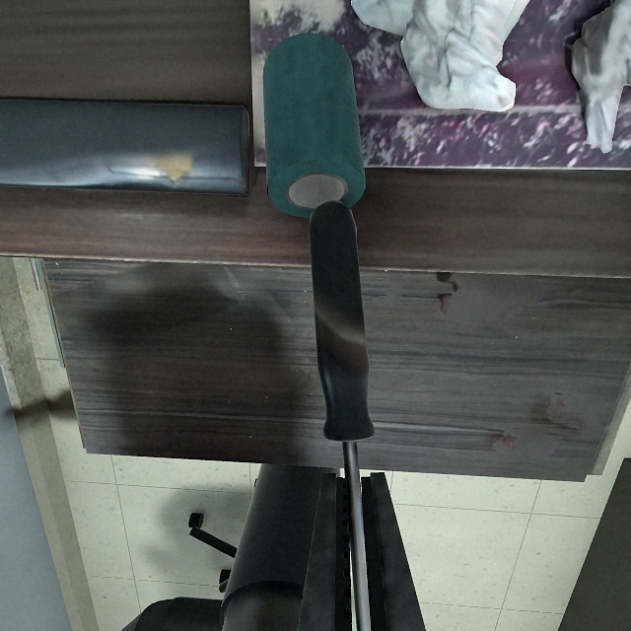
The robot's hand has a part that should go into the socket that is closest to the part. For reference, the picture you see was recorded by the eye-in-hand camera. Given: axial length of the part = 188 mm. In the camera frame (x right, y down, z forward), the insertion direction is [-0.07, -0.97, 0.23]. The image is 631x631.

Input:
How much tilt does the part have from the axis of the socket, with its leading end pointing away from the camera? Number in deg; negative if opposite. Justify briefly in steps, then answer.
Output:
Leading end at (330, 203)
50 mm back along its center line: (340, 328)
If it were straight, that would be at (340, 327)
The difference has a component of 1.0 px away from the camera
At about 0.52 px/mm, that's 1.0 / 0.52 = 1.9 mm
Its back end leans asin(1.9 / 50) = 2° that way, so its leading end points toward the camera
Answer: -2
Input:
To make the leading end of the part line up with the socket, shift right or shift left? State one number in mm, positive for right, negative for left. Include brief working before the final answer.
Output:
Leading end at (330, 203), socket at (316, 192)
Gap along the axis ≈ 0.1 mm
Pushed straight in, it lands at (330, 203)
Its miss has a component of 12.5 px right
Scale that way ≈ 2.61 px/mm
Offset = 12.5 / 2.61 = 4.8 mm
Answer: -4.8
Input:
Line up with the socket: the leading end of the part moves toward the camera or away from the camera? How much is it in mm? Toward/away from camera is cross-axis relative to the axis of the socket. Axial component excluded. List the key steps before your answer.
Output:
Leading end at (330, 203), socket at (316, 192)
Gap along the axis ≈ 0.1 mm
Pushed straight in, it lands at (330, 203)
Its miss has a component of 12.2 px away from the camera
Scale that way ≈ 1.49 px/mm
Offset = 12.2 / 1.49 = 8.2 mm
Answer: Toward, 8.2 mm
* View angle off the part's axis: 60°
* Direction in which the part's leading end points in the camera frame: [-0.07, -0.98, 0.19]
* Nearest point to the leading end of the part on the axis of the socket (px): (316, 192)
